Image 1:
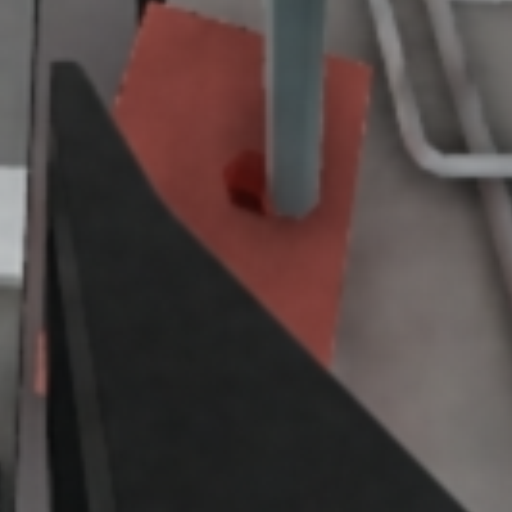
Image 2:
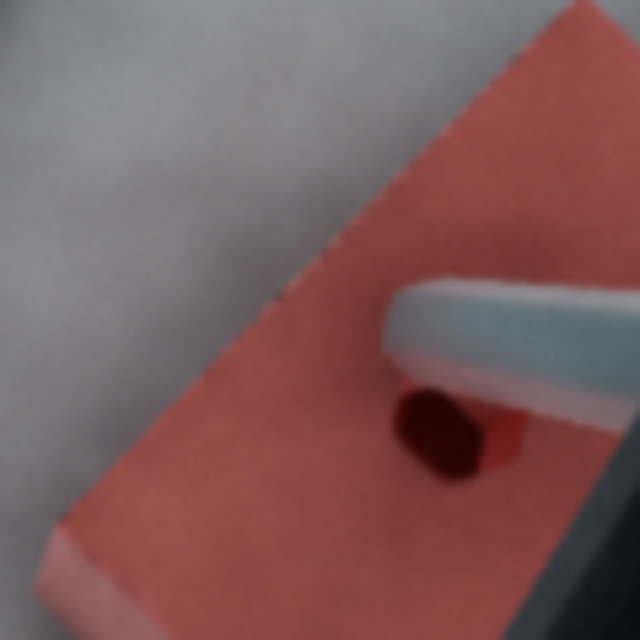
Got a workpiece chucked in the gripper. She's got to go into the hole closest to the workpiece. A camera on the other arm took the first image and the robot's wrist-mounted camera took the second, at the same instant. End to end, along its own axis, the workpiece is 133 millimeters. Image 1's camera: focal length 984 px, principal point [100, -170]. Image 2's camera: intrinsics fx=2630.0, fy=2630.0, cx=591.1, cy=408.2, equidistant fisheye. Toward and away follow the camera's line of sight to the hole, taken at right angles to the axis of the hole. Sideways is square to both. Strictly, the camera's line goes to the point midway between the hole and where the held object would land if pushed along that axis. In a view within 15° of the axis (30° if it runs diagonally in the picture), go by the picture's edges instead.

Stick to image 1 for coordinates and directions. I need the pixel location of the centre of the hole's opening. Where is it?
[255, 181]
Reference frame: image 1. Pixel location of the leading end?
[292, 196]
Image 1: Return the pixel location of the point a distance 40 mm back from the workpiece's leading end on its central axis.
[294, 37]
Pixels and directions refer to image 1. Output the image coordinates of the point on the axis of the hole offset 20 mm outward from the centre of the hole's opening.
[277, 133]
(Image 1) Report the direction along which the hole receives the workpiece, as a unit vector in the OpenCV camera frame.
[-0.06, 0.66, 0.75]
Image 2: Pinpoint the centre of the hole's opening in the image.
[462, 411]
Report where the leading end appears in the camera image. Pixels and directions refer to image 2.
[431, 331]
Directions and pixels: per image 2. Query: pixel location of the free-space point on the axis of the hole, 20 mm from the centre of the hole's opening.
[517, 357]
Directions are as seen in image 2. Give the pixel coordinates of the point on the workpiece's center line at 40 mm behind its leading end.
[583, 354]
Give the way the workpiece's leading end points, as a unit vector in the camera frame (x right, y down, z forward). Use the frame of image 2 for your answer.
[-0.31, -0.07, 0.95]
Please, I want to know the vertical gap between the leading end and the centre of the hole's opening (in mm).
3.5 mm
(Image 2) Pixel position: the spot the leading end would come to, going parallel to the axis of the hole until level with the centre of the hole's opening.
[423, 341]
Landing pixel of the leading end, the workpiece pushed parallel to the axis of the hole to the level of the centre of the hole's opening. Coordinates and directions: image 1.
[287, 204]
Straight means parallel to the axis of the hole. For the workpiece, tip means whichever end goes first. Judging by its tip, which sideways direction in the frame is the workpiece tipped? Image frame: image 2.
Left
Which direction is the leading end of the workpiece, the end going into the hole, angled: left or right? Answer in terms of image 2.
left
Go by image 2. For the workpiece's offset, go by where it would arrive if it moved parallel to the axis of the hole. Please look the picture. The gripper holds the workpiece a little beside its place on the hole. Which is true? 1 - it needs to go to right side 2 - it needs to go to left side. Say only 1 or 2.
1
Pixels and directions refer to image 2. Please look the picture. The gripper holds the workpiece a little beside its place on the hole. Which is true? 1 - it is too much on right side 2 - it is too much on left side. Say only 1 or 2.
2
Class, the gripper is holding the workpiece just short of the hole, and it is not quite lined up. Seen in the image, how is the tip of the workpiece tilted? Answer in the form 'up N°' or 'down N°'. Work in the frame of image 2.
up 15°
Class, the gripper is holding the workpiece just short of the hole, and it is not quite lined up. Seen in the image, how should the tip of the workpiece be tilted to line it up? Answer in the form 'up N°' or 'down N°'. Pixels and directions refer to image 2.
down 15°
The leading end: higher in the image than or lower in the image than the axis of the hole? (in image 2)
higher
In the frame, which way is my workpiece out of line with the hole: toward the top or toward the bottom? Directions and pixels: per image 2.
top
